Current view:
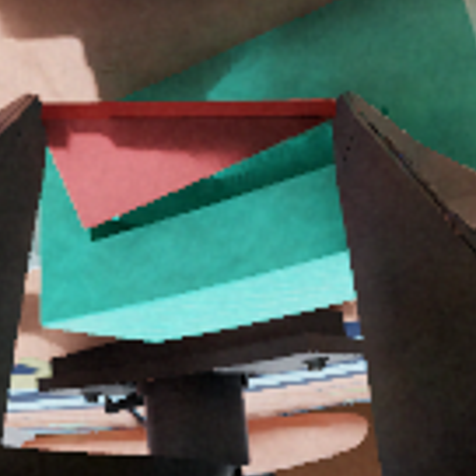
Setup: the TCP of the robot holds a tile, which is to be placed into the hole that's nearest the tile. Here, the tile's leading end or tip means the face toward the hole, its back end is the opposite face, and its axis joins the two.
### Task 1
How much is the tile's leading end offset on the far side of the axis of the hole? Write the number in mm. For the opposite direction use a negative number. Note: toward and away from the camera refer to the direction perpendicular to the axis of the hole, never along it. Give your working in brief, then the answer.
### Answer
Leading end at (193, 175), hole at (221, 184)
Gap along the axis ≈ 6.8 mm
Pushed straight in, it lands at (210, 182)
Its miss has a component of 10.7 px away from the camera
Scale that way ≈ 3.22 px/mm
Offset = 10.7 / 3.22 = 3.3 mm
=> 3.3
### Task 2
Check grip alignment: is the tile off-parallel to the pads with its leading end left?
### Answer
no
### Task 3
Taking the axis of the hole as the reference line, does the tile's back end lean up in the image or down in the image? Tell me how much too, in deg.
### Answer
up, 1 degree
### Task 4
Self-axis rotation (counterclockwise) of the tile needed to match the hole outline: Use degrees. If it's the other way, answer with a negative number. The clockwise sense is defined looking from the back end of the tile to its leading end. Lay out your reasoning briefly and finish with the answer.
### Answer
Across its leading end, its midline runs from (193, 183) to (193, 167)
Matched to the hole, that would run from (193, 183) to (193, 167)
So it's rolled about 0°
=> 0
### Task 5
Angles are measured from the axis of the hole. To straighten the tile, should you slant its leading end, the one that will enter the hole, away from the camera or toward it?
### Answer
away
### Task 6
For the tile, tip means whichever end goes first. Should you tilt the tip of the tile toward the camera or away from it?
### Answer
away
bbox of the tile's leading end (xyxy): [87, 100, 336, 229]
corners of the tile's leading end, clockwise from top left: (88, 215), (334, 100), (336, 117), (87, 229)
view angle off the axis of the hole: 39 degrees
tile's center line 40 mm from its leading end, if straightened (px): (66, 125)
